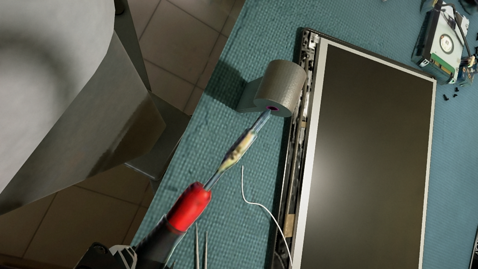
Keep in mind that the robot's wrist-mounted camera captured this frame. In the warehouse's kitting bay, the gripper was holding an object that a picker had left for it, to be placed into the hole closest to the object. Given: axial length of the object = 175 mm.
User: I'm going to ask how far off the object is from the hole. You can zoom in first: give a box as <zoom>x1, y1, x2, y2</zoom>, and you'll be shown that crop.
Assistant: <zoom>210, 80, 310, 180</zoom>
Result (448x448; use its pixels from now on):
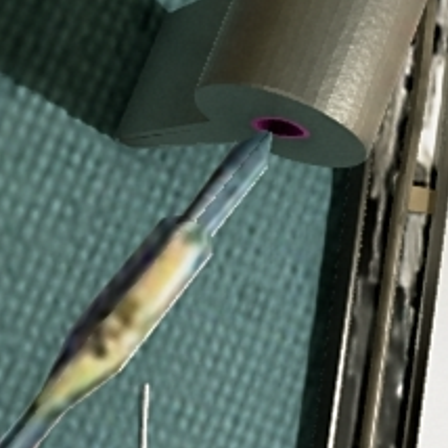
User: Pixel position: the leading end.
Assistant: (268, 131)
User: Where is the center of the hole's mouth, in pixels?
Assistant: (278, 128)
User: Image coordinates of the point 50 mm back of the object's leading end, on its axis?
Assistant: (84, 381)
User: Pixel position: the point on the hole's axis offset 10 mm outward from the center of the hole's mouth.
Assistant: (257, 182)
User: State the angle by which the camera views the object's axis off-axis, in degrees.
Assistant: 75°
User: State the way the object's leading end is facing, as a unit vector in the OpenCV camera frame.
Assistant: [0.59, -0.80, 0.07]
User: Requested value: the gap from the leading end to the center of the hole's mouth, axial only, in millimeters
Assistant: 2.4 mm
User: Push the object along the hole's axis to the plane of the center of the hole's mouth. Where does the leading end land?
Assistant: (273, 118)
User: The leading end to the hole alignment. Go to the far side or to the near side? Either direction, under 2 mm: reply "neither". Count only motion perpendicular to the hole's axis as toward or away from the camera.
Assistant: far side
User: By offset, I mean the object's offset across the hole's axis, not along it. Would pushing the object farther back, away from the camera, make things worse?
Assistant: No
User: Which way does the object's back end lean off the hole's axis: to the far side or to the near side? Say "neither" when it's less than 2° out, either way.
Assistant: far side
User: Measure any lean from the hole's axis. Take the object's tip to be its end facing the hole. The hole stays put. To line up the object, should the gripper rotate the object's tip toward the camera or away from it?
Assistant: Rotate the tip 3° away from the camera.
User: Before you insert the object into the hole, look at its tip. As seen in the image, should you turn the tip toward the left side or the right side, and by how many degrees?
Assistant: The left side, 15 degrees
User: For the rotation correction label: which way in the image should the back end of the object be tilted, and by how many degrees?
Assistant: Right, 15°
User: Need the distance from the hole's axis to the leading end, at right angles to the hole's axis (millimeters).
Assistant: 4.0 mm
